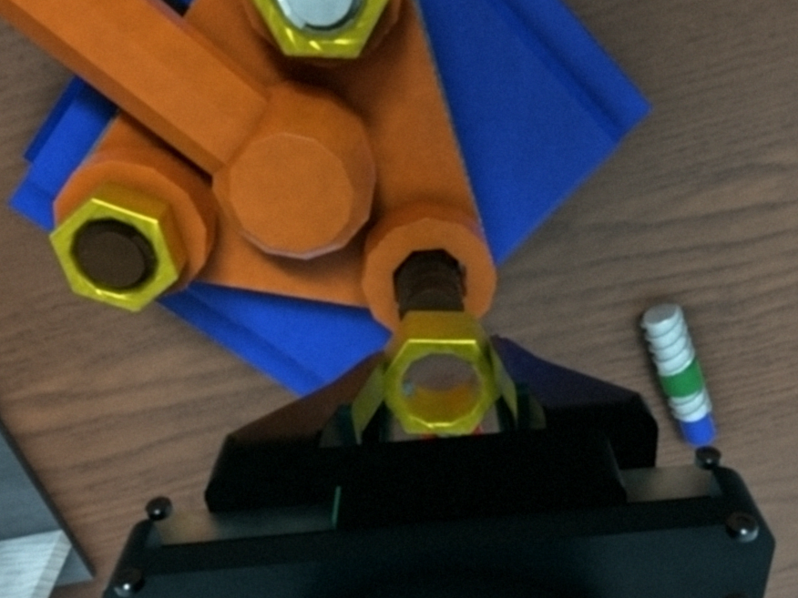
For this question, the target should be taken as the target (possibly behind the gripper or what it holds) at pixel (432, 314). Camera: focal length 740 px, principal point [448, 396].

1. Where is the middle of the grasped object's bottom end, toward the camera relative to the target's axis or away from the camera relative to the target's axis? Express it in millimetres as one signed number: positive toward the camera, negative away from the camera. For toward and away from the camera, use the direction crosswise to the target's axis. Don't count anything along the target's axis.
-3.2
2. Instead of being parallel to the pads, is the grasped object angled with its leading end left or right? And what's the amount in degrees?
0°
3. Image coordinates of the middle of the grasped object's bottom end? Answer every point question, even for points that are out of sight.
[439, 358]
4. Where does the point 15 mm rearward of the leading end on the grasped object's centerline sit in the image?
[440, 387]
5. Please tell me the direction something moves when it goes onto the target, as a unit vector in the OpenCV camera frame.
[-0.09, -0.56, 0.82]
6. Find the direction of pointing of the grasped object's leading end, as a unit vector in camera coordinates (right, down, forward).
[-0.03, -0.56, 0.83]
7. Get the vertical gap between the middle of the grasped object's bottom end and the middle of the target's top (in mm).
20.1 mm
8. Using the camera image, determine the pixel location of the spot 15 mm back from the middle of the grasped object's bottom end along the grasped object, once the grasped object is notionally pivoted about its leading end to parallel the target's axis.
[443, 387]
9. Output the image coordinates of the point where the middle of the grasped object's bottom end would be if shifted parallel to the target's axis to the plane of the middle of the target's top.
[433, 323]
